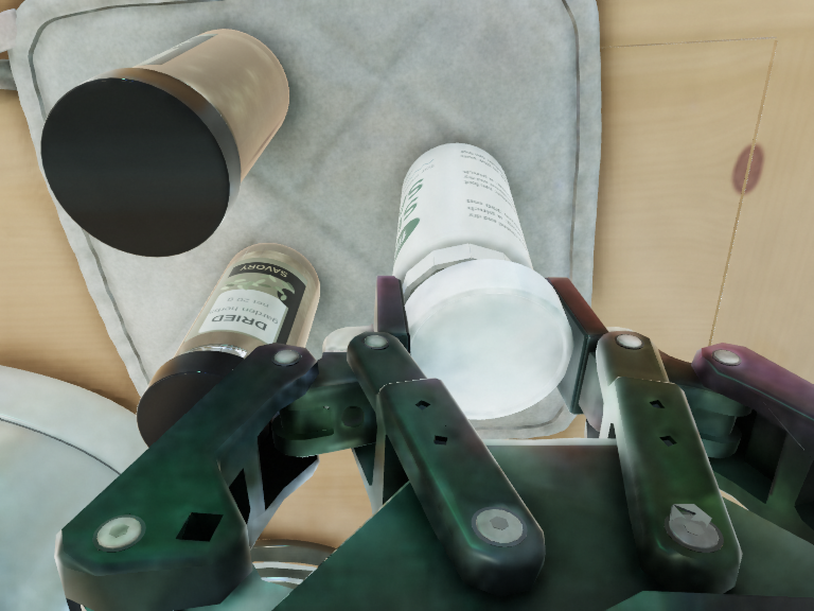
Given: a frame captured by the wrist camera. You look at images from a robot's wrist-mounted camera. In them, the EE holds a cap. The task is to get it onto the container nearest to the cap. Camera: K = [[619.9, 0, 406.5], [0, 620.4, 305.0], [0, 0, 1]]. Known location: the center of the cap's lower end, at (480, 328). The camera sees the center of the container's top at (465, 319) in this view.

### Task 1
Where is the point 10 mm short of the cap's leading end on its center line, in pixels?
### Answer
(486, 353)
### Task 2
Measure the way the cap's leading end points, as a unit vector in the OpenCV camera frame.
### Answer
[-0.05, -0.58, 0.81]
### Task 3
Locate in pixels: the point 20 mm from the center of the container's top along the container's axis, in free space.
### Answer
(470, 366)
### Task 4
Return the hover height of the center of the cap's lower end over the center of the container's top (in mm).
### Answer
5 mm
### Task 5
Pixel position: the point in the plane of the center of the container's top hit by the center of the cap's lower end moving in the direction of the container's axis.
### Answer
(478, 317)
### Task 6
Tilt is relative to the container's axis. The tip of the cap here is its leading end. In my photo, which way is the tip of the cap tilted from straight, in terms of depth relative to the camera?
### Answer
Toward the camera
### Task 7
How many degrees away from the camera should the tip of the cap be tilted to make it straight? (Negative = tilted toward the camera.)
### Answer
5°
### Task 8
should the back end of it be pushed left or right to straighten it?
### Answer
left
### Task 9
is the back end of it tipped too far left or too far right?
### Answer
right
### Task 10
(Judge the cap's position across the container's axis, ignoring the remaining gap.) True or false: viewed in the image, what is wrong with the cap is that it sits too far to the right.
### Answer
True
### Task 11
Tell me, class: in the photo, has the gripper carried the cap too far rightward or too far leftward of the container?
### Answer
It has carried it too far rightward.
